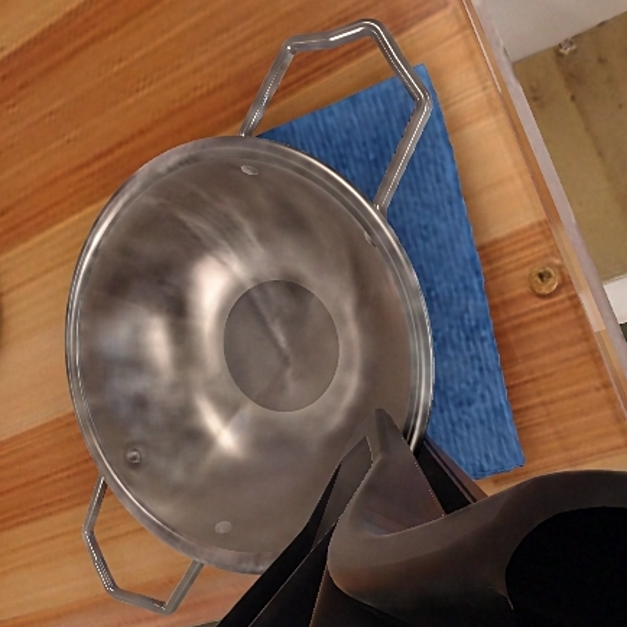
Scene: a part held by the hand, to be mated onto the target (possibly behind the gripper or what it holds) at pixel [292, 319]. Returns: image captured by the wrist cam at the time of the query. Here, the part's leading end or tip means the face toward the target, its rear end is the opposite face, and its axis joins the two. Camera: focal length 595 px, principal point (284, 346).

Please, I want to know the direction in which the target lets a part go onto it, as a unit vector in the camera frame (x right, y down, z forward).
[0.33, -0.07, 0.94]
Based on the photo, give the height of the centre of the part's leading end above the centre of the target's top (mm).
10.3 mm
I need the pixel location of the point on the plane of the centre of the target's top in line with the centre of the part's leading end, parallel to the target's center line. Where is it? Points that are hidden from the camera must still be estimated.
(291, 343)
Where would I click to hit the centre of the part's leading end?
(279, 346)
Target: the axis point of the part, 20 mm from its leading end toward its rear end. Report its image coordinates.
(238, 355)
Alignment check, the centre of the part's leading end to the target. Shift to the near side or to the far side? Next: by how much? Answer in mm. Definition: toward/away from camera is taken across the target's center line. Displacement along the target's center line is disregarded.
Near side, 1.1 mm
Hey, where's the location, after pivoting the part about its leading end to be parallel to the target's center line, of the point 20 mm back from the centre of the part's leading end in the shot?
(249, 352)
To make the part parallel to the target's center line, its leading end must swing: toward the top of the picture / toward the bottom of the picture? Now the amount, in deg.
Down, 1 deg
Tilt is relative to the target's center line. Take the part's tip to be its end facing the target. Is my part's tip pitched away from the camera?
No.
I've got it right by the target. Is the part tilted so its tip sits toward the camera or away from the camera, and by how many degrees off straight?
Tip toward the camera, 9°
